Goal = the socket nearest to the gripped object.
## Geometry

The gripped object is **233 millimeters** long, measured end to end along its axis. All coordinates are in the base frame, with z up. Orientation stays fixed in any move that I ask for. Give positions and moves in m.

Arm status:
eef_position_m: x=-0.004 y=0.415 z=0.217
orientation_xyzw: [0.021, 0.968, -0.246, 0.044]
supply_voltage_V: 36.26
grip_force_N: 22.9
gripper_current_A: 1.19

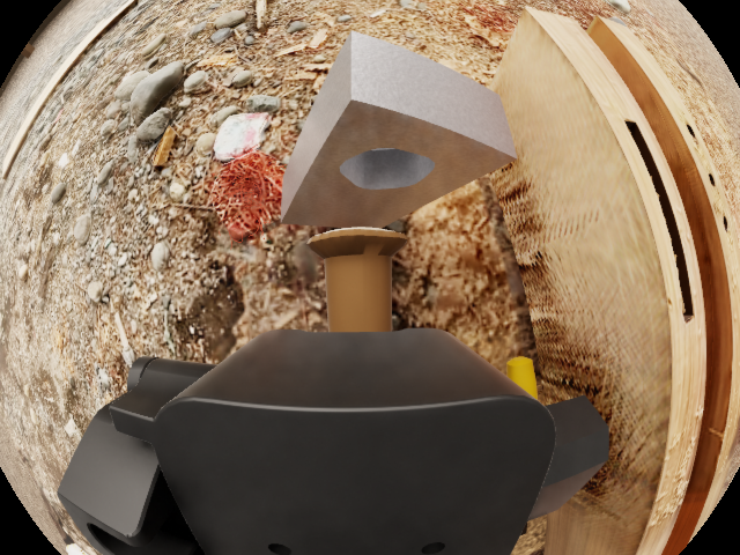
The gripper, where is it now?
x=-0.004 y=0.415 z=0.217
